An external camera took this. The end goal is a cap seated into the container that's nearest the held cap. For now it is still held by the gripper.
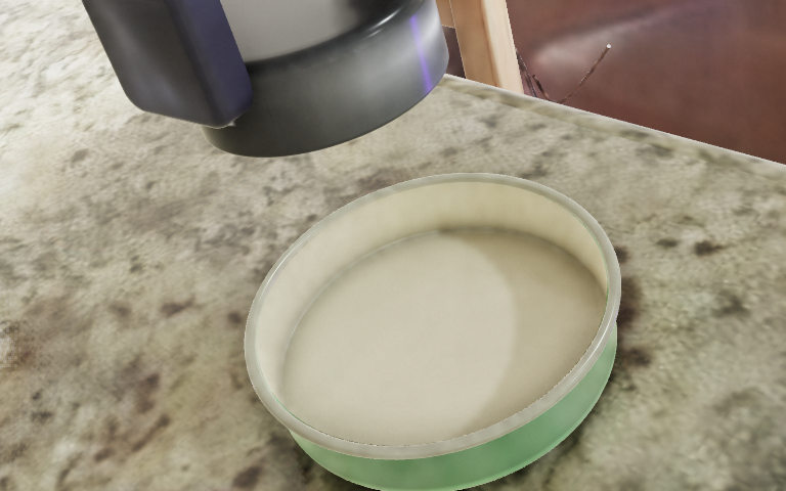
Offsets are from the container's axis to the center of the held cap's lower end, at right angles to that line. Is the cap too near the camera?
Yes
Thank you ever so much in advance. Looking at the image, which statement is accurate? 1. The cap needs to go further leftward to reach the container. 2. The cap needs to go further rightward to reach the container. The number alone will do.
2
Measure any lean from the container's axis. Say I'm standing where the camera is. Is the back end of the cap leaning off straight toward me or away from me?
Away
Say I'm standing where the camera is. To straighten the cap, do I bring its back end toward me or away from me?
Toward
